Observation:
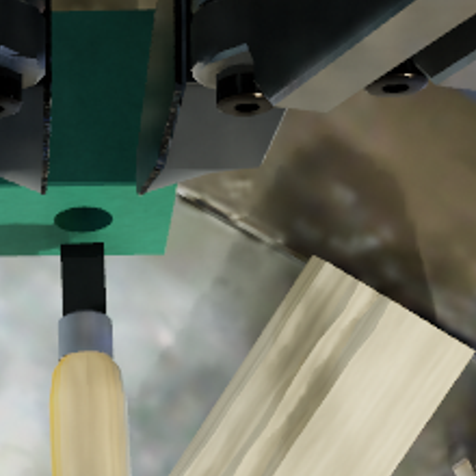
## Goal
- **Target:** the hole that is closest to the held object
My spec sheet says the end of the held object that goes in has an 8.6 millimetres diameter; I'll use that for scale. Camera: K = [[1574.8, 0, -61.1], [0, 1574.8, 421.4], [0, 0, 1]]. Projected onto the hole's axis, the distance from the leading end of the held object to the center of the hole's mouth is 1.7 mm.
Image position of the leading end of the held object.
x=82, y=242

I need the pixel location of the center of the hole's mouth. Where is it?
x=83, y=219

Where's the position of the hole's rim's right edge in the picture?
x=112, y=218

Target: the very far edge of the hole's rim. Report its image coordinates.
x=83, y=232

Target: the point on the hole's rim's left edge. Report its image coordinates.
x=53, y=220

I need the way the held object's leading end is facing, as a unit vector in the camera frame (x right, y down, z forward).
[-0.01, -0.95, 0.31]

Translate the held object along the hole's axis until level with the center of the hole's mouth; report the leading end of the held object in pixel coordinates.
x=81, y=232

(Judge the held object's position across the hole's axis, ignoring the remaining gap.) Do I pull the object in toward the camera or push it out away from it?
Pull it in toward the camera, 4.7 mm.

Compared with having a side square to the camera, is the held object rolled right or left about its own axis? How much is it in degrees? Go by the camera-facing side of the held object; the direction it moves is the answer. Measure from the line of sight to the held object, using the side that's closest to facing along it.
0°

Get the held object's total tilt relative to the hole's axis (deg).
1
